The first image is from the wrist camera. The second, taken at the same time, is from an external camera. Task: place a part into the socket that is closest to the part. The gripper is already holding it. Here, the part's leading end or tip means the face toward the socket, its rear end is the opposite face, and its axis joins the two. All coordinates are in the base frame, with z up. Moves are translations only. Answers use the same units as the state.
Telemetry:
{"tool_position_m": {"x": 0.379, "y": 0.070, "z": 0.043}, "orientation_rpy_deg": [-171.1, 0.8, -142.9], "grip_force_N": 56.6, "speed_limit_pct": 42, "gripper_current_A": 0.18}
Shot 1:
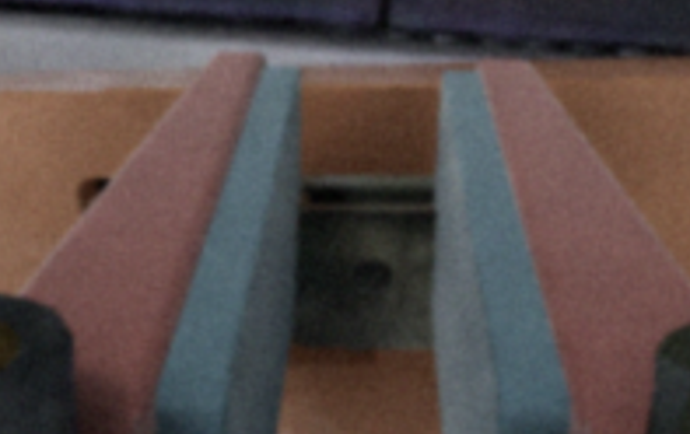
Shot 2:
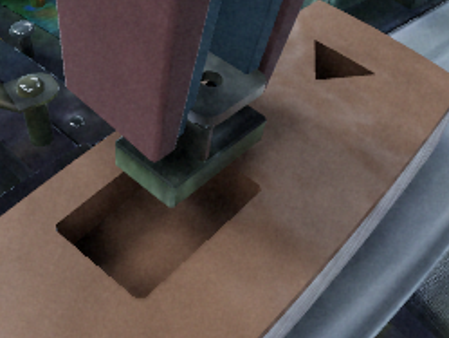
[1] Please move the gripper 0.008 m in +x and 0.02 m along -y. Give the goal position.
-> {"x": 0.387, "y": 0.050, "z": 0.043}
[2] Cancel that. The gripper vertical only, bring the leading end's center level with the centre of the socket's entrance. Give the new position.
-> {"x": 0.379, "y": 0.070, "z": 0.041}
